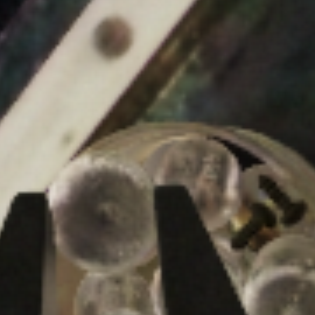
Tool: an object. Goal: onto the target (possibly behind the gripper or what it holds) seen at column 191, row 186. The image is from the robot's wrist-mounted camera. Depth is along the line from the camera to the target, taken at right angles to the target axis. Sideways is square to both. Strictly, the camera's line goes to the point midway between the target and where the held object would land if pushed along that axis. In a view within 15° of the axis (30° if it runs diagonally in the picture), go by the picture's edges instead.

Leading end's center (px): [104, 210]
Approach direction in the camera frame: [0.46, 0.14, 0.88]
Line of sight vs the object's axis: 7°
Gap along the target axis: 35 mm
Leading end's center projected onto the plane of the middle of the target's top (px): [192, 186]
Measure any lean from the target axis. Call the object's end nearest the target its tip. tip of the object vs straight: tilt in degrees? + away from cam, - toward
+24°
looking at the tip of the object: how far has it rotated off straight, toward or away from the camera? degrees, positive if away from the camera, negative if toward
+24°
